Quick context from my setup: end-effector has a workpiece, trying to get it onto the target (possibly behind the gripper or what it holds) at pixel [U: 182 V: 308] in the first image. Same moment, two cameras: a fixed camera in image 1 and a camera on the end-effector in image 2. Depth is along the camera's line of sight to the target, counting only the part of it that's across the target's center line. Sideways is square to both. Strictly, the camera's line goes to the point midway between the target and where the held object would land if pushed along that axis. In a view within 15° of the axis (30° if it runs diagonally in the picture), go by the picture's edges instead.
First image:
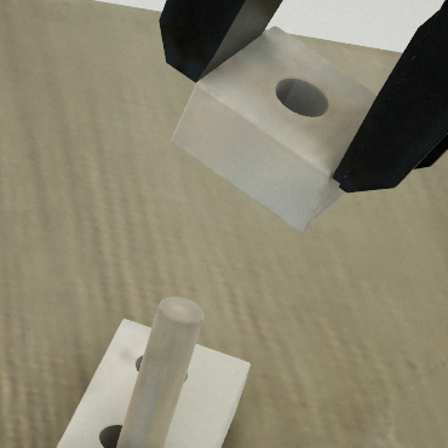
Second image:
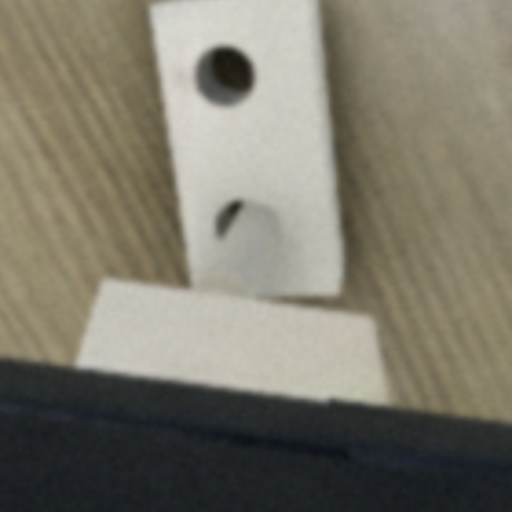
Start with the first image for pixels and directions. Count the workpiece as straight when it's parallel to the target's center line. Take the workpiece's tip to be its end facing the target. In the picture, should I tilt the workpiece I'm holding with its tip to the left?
No
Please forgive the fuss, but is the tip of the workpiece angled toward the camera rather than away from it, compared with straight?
No
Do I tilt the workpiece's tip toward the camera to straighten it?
Yes.
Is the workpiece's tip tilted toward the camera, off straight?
No.
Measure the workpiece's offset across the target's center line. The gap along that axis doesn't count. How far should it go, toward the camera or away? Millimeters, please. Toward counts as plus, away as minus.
+3 mm
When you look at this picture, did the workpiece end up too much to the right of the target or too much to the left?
right
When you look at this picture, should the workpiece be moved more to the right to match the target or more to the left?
left
